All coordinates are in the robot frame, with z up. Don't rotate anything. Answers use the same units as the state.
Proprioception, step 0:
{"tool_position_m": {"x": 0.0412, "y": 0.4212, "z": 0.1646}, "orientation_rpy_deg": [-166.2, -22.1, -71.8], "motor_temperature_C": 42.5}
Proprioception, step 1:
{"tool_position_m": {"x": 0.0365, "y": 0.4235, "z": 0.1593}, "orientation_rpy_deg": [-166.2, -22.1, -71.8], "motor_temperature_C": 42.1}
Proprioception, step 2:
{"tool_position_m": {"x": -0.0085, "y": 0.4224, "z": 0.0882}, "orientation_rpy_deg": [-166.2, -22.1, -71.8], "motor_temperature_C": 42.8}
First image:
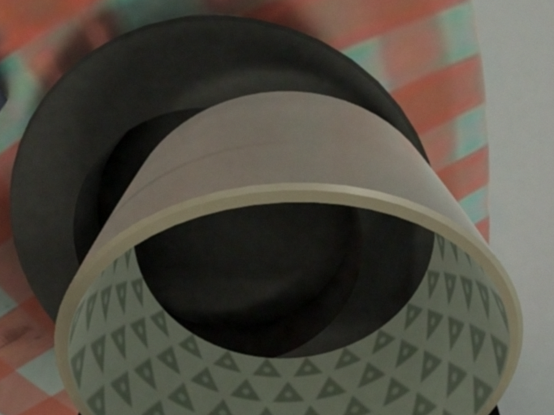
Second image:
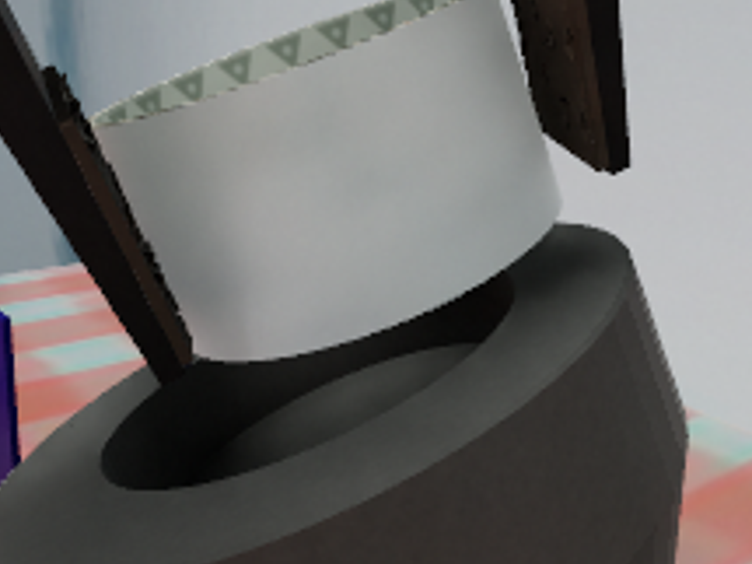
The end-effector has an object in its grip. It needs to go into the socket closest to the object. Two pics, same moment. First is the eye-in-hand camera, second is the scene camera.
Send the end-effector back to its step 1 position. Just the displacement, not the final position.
{"x": 0.0450, "y": 0.0011, "z": 0.0711}
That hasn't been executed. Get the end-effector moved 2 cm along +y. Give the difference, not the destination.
{"x": 0.0000, "y": 0.0200, "z": 0.0000}
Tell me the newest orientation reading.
[-166.2, -22.1, -71.8]
